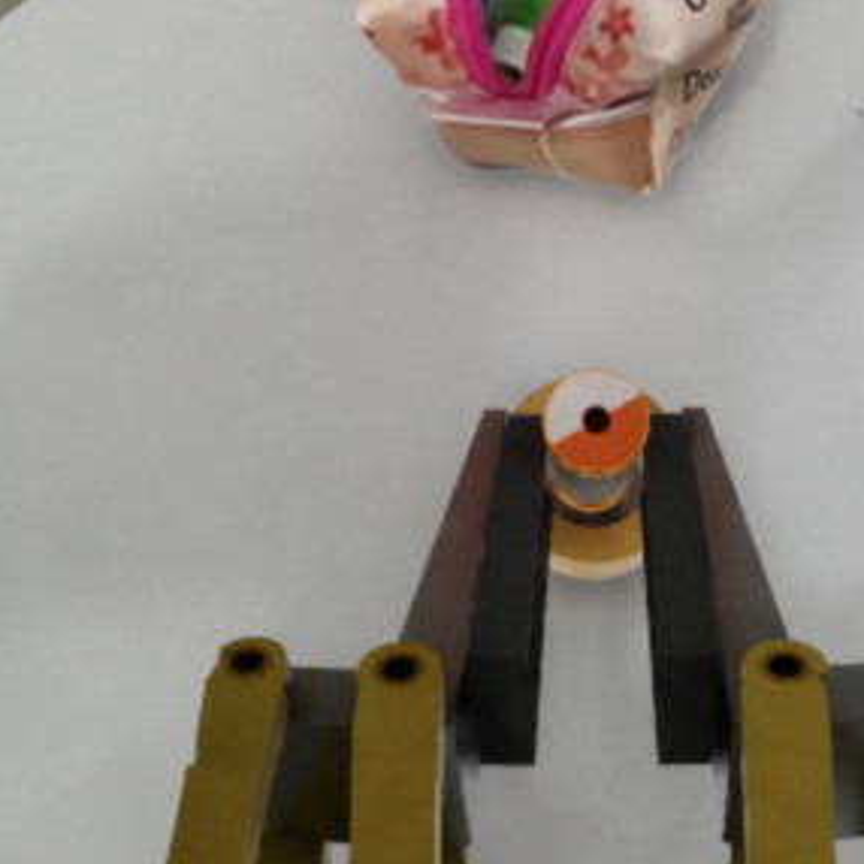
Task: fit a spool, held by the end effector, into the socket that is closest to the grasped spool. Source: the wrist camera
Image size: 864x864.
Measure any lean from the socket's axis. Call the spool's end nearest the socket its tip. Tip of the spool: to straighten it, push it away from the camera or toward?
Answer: Toward
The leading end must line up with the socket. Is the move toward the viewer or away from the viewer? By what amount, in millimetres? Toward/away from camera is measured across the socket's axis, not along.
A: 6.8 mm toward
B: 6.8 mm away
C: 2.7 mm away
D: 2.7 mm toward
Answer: C
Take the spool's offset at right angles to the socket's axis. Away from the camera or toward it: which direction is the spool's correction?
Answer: Away from the camera.
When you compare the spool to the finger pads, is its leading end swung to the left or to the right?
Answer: Left
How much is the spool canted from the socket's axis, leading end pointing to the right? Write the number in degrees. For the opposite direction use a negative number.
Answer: 0
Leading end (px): [590, 472]
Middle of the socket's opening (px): [591, 465]
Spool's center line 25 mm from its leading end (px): [592, 453]
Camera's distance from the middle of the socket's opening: 22.6 cm
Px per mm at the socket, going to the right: 4.4
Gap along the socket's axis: 4.4 mm
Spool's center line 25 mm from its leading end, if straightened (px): [594, 437]
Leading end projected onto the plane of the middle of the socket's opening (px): [590, 477]
